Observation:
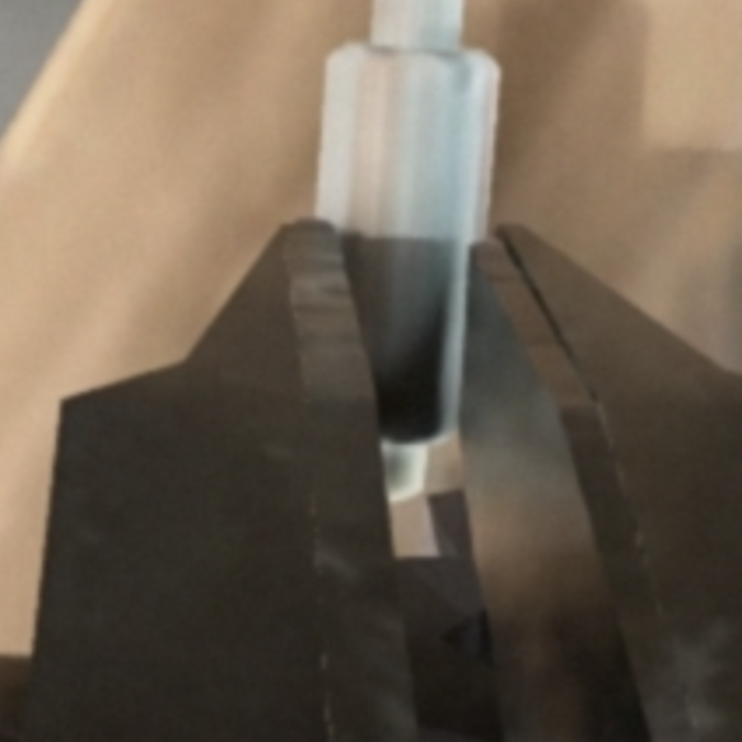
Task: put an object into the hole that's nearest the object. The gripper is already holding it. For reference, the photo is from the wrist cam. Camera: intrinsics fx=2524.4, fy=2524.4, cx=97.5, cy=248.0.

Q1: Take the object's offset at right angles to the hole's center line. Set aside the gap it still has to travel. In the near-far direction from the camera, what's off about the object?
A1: It's too far from the camera.
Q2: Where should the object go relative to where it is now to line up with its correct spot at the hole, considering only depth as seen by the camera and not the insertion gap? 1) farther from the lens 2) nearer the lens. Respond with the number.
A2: 2
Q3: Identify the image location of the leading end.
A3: (379, 495)
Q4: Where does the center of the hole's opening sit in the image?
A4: (553, 647)
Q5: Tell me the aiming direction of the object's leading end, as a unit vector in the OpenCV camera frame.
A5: [-0.06, 0.99, 0.15]
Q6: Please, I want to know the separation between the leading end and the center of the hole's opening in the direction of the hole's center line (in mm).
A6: 5.8
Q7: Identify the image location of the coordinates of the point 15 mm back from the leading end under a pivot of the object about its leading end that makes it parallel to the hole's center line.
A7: (407, 213)
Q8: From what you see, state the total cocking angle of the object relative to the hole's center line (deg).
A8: 2
